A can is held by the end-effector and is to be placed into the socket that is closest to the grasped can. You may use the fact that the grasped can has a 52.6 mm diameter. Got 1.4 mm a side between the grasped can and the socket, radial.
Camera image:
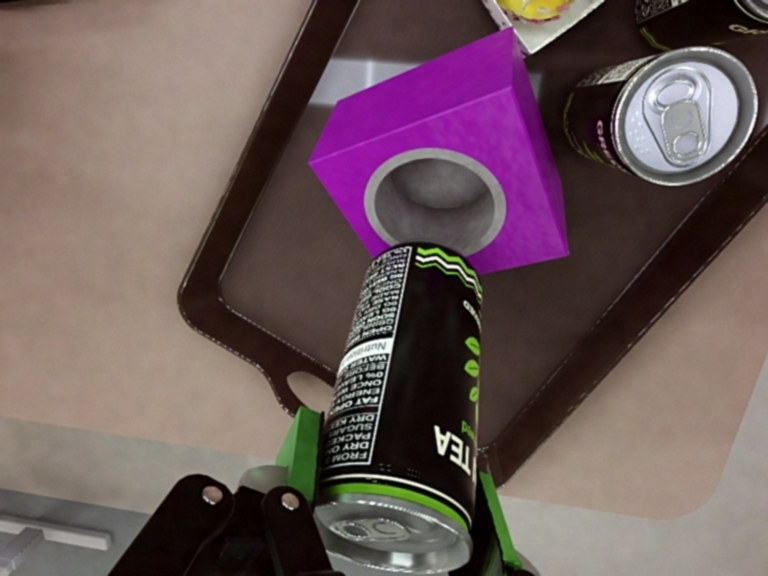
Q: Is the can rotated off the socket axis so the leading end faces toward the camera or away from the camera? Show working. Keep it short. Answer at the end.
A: Leading end at (424, 273)
50 mm back along its center line: (411, 358)
If it were straight, that would be at (409, 363)
The difference has a component of 5.0 px toward the camera
At about 1.4 px/mm, that's 5.0 / 1.4 = 3.6 mm
Its tail end leans asin(3.6 / 50) = 4° that way, so its leading end points away from the camera
Answer: Away

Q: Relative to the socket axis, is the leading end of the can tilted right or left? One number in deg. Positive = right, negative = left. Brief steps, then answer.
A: Leading end at (424, 273)
50 mm back along its center line: (411, 358)
If it were straight, that would be at (409, 363)
The difference has a component of 1.0 px right
At about 2.53 px/mm, that's 1.0 / 2.53 = 0.4 mm
Its tail end leans asin(0.4 / 50) = 0° that way
Answer: 0

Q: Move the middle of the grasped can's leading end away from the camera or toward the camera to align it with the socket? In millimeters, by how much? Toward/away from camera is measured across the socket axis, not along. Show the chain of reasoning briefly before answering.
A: Leading end at (424, 273), socket at (433, 210)
Gap along the axis ≈ 20.6 mm
Pushed straight in, it lands at (429, 243)
Its miss has a component of 33.5 px away from the camera
Scale that way ≈ 1.59 px/mm
Offset = 33.5 / 1.59 = 21.1 mm
Answer: Toward, 21.1 mm
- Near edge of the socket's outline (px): (441, 158)
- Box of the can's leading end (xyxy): [378, 236, 472, 306]
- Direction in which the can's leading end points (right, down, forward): [0.16, -0.69, 0.71]
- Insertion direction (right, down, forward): [0.17, -0.74, 0.65]
